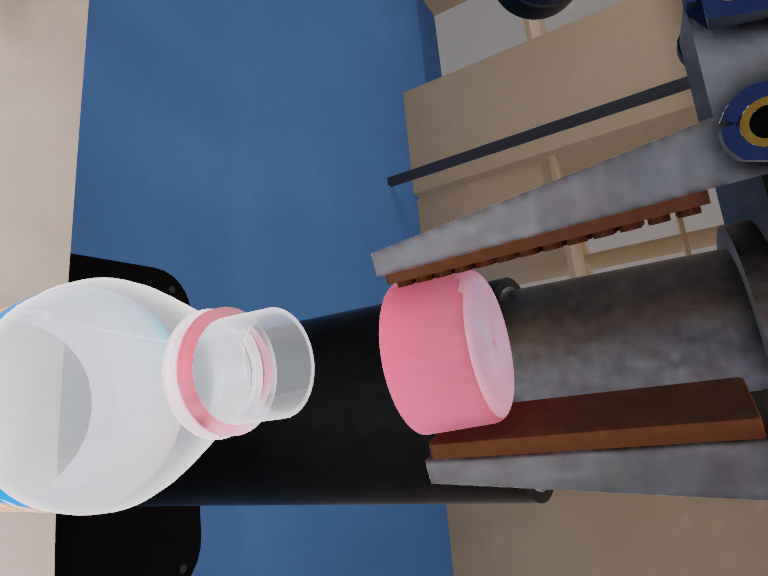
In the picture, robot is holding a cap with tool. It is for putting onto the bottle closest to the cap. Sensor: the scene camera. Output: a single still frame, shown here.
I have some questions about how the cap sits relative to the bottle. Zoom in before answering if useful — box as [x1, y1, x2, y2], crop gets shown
[210, 226, 560, 576]
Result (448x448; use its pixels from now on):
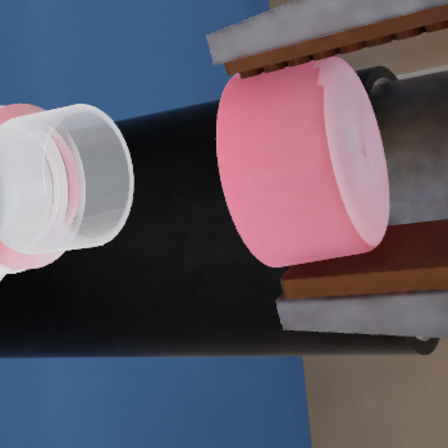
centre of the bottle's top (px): [90, 173]
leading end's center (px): [261, 167]
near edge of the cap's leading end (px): [218, 175]
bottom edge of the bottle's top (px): [100, 246]
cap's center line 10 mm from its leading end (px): [319, 156]
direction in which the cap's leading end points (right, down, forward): [-0.88, 0.22, 0.42]
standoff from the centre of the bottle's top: 33.2 mm
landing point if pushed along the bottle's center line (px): [102, 191]
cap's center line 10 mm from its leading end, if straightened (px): [319, 158]
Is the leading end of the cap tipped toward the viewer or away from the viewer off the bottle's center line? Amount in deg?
2° toward
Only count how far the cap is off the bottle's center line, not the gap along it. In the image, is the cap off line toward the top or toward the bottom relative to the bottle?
Toward the bottom
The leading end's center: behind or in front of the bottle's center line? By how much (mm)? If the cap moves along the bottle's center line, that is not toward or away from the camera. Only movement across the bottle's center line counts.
2.7 mm behind
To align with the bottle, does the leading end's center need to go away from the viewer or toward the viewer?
toward
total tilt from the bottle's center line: 3°
